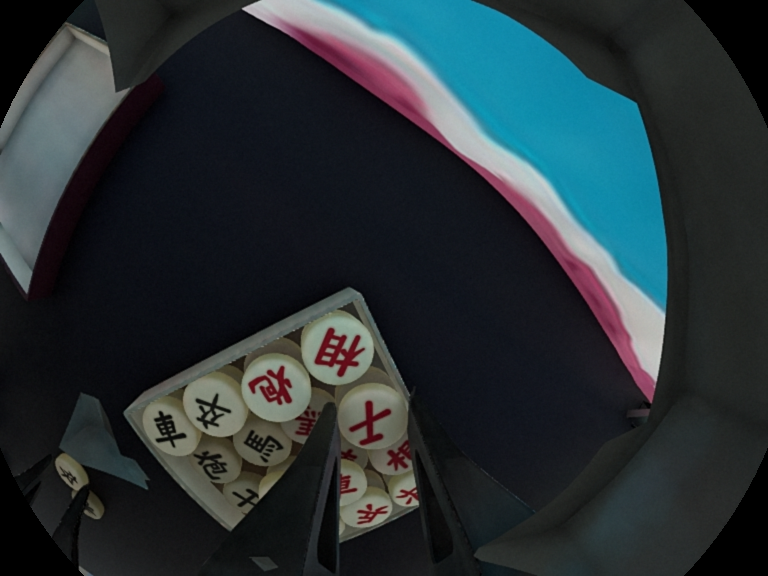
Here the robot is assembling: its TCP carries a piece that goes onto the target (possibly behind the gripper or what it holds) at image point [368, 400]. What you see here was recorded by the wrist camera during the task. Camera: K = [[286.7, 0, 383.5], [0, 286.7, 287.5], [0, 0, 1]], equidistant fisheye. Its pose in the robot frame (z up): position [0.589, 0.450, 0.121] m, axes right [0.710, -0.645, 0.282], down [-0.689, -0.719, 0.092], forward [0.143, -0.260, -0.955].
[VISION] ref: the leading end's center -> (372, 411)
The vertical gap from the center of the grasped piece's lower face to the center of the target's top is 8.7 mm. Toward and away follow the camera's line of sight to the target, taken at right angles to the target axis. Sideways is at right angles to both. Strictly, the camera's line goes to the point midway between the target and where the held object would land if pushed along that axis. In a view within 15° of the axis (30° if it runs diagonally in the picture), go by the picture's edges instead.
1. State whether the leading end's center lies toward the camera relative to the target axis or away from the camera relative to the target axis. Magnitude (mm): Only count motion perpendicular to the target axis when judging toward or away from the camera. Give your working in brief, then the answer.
Leading end at (372, 411), target at (368, 400)
Gap along the axis ≈ 8.7 mm
Pushed straight on, it lands at (367, 402)
Its miss has a component of 1.0 px away from the camera
Scale that way ≈ 2.0 px/mm
Offset = 1.0 / 2.0 = 0.5 mm
So: 0.5 mm away
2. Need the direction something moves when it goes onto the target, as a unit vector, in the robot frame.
[0.00, 0.00, -1.00]
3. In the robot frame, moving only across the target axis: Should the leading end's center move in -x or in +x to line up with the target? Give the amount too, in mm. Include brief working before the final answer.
Move right ≈ 0.5 mm, along [0.94, -0.34, 0.00]
Move away from the camera ≈ -0.5 mm, along [-0.34, -0.94, 0.00]
x: 0.5 × 0.94 + -0.5 × -0.34 = 0.6 mm
So: 0.6 mm +x
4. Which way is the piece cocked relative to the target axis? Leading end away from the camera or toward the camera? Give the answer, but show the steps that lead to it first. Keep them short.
Leading end at (372, 411)
10 mm back along its center line: (373, 423)
If it were straight, that would be at (379, 424)
The difference has a component of 2.9 px toward the camera
At about 2.18 px/mm, that's 2.9 / 2.18 = 1.3 mm
Its rear end leans asin(1.3 / 10) = 7° that way, so its leading end points away from the camera
So: Away
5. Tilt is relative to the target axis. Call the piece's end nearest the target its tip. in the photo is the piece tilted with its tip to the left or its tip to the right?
right
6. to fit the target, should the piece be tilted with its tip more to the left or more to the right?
left
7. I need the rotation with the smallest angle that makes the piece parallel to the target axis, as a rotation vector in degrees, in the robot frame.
[11, 7, 0]
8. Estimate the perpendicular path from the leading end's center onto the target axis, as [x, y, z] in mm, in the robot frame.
[0.7, 0.3, 0.0]
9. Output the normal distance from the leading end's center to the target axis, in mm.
0.7
